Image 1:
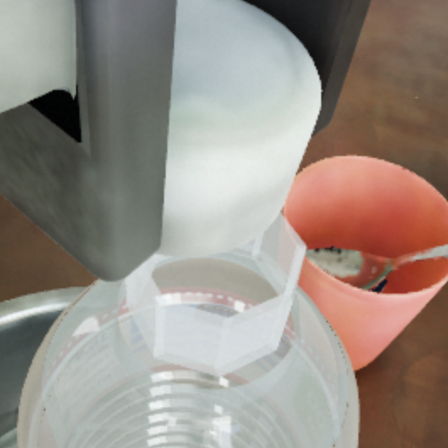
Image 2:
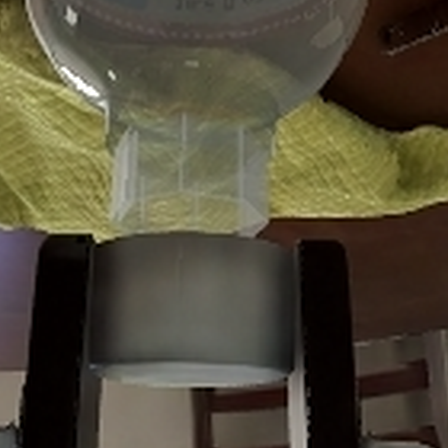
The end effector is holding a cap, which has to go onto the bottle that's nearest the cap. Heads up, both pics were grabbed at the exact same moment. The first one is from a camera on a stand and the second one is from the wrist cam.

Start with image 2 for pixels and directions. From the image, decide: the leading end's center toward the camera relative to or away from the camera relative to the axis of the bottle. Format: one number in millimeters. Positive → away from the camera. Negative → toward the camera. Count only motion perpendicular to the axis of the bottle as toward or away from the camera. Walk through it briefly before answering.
Image 2: leading end at (189, 260), bottle at (188, 223)
Image 1: leading end at (176, 161), bottle at (219, 249)
Let g be the gap along the axis, d the offset away from image 2's camera, and s the offset to the right in image 2
s ≈ 0.3 mm
In image 2 it looks 5.2 mm out along the axis: 0.92 g + 0.39 d = 5.2
In image 1 it looks -7.1 mm across the axis (right is positive): 0.81 d + 0.59 s = -7.1
Solving: g = 9.5 mm, d = -9.0 mm
So: -9.0

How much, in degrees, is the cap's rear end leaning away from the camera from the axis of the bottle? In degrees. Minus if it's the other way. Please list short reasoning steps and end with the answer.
If it were straight, the cap would be seen about 69° from end-on
It's seen about 75° from end-on
Its rear end leans 75 - 69 = 6° away from the camera, so its leading end points toward the camera
So: 6
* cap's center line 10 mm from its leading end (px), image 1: (187, 103)
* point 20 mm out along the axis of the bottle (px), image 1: (236, 137)
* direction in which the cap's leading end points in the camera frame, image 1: [-0.23, 0.59, 0.77]
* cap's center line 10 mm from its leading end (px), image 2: (188, 329)
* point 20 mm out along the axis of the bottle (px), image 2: (185, 347)
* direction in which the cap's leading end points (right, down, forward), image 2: [0.00, -0.87, 0.49]
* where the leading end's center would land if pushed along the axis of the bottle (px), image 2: (191, 199)
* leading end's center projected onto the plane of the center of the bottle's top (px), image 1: (173, 210)
